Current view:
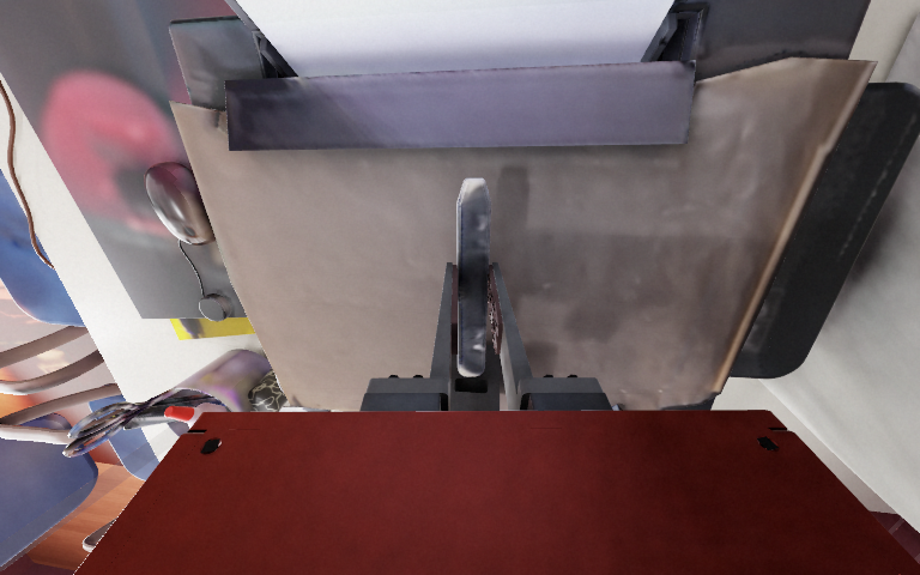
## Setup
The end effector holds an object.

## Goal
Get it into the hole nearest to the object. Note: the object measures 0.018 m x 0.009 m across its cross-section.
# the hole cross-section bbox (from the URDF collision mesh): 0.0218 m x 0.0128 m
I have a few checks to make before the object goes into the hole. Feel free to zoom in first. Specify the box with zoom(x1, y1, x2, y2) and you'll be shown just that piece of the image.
zoom(400, 290, 530, 420)
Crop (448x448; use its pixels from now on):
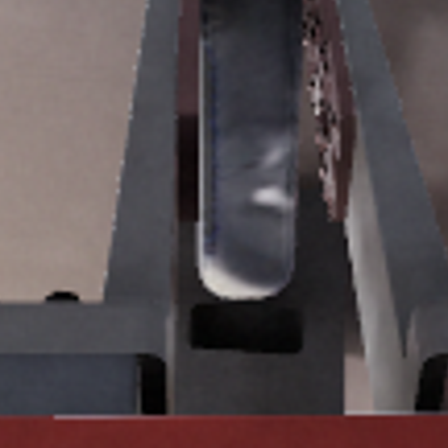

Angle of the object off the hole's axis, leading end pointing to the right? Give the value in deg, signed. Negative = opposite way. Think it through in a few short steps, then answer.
Leading end at [245, 287]
50 mm back along its center line: [249, 59]
If it were straight, that would be at [244, 58]
The difference has a component of 4.6 px to the right
At about 5.74 px/mm, that's 4.6 / 5.74 = 0.8 mm
Its rear end leans asin(0.8 / 50) = 1° that way, so its leading end points to the left
So: -1

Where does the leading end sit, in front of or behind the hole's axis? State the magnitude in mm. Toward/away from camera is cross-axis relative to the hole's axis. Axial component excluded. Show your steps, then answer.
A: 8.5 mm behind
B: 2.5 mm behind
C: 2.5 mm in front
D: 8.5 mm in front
Leading end at [245, 287], hole at [245, 327]
Gap along the axis ≈ 2.6 mm
Pushed straight in, it lands at [245, 298]
Its miss has a component of 29.6 px away from the viewer
Scale that way ≈ 3.5 px/mm
Offset = 29.6 / 3.5 = 8.5 mm
So: A

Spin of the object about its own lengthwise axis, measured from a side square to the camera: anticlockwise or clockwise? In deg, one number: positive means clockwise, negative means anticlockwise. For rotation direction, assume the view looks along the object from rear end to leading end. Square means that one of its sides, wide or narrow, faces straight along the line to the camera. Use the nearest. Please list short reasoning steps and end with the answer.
Across its leading end, its midline runs from [213, 288] to [276, 286]
Square to the camera, that would run from [213, 286] to [276, 288]
So it's rolled about 4° anticlockwise
So: -4

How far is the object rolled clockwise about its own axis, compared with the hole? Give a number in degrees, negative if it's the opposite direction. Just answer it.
-8

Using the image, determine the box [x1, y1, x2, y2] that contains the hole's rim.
[186, 302, 304, 354]

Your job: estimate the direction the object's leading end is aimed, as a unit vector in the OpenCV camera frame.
[0.00, 0.91, 0.41]
